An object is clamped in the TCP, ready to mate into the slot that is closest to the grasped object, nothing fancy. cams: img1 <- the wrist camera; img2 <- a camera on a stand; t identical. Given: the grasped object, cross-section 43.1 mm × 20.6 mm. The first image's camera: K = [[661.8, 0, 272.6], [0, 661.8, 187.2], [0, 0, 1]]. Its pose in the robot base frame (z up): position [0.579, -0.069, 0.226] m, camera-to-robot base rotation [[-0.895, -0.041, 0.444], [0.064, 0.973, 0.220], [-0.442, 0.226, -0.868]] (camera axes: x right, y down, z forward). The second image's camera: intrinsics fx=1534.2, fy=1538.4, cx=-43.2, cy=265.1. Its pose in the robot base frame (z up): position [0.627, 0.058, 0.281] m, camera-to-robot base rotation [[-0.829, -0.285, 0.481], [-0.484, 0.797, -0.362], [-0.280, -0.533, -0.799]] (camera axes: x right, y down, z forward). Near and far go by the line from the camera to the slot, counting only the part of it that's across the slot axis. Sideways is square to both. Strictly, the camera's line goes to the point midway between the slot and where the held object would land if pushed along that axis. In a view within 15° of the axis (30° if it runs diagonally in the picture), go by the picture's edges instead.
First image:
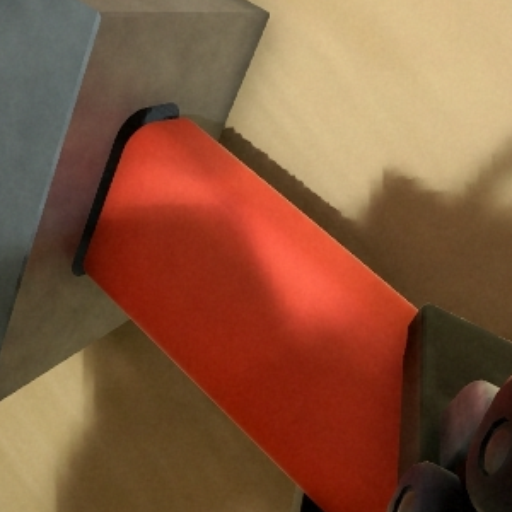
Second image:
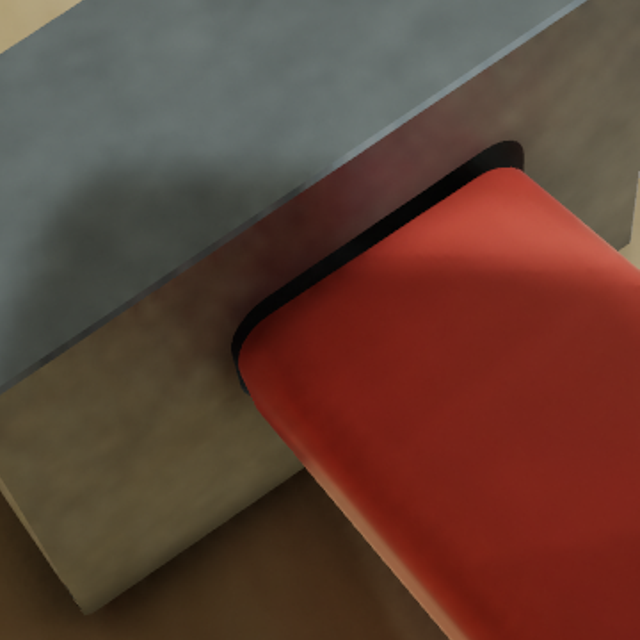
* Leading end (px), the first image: (136, 197)
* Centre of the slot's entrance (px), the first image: (125, 191)
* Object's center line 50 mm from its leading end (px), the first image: (296, 344)
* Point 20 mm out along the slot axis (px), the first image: (194, 239)
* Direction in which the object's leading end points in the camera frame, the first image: [-0.72, -0.58, 0.38]
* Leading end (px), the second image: (388, 293)
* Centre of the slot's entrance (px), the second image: (381, 272)
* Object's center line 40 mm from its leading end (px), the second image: (608, 515)
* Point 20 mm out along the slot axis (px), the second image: (489, 381)
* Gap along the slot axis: 2 mm
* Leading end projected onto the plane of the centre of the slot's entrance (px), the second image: (376, 282)
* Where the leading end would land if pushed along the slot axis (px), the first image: (129, 192)
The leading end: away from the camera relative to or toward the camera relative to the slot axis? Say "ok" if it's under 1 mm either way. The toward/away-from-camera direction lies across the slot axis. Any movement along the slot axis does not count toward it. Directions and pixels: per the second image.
Away
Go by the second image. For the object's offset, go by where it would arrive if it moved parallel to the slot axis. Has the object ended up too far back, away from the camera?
Yes
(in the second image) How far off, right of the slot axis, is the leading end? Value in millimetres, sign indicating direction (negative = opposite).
-1
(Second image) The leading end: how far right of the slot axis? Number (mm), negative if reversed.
-1
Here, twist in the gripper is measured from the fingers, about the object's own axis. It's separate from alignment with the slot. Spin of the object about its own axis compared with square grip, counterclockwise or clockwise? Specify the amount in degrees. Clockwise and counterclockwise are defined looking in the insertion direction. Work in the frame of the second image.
Counterclockwise, 1 degree
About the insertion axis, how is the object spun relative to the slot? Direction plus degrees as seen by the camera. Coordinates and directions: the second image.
CCW 3°
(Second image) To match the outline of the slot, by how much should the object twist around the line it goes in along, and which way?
Clockwise, 3°.
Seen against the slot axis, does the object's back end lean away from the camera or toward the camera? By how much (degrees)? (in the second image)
Toward, 9 degrees
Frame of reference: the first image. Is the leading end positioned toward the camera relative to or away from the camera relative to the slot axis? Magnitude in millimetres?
Away, 2 mm
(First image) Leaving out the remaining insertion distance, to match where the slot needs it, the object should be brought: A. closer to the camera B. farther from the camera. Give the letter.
A
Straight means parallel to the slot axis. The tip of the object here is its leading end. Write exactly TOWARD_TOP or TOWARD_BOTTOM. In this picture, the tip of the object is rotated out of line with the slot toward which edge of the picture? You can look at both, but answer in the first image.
TOWARD_TOP
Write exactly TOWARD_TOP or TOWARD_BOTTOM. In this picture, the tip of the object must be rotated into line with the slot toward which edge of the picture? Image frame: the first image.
TOWARD_BOTTOM
